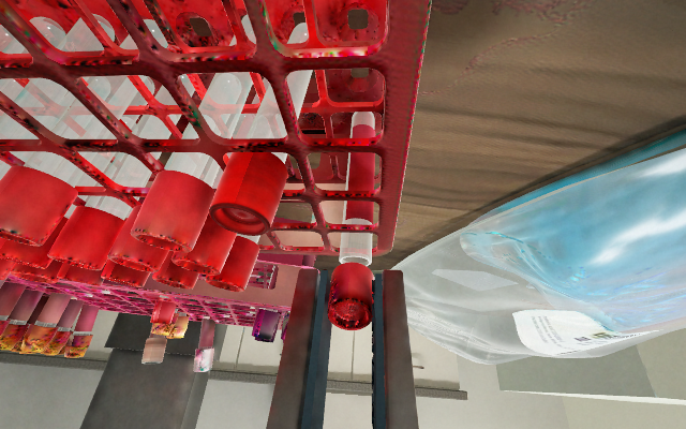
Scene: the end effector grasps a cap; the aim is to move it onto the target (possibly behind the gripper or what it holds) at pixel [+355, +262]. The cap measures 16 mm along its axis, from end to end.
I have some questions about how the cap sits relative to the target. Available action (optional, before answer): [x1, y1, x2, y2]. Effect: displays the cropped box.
[290, 240, 400, 350]
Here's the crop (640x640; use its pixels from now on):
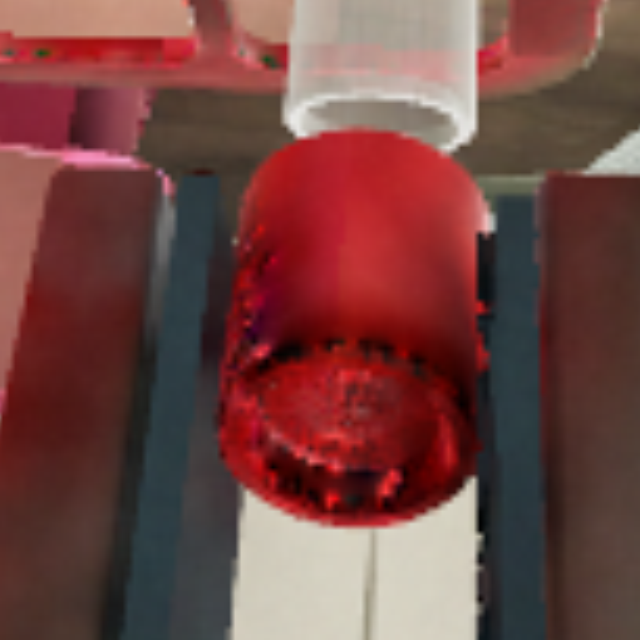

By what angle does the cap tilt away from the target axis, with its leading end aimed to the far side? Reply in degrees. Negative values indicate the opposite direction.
28

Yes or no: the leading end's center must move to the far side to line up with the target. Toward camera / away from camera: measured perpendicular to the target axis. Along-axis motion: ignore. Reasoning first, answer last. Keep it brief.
Leading end at (365, 218), target at (379, 127)
Gap along the axis ≈ 4.9 mm
Pushed straight on, it lands at (369, 140)
Its miss has a component of 13.3 px to the far side
Scale that way ≈ 6.01 px/mm
Offset = 13.3 / 6.01 = 2.2 mm
=> no
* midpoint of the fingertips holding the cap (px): (357, 267)
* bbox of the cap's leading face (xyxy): [242, 124, 488, 306]
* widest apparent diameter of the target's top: 193 px
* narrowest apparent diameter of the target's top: 70 px
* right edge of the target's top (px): (476, 133)
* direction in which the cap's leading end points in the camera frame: [0.08, -0.53, 0.85]
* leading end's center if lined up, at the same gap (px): (374, 207)
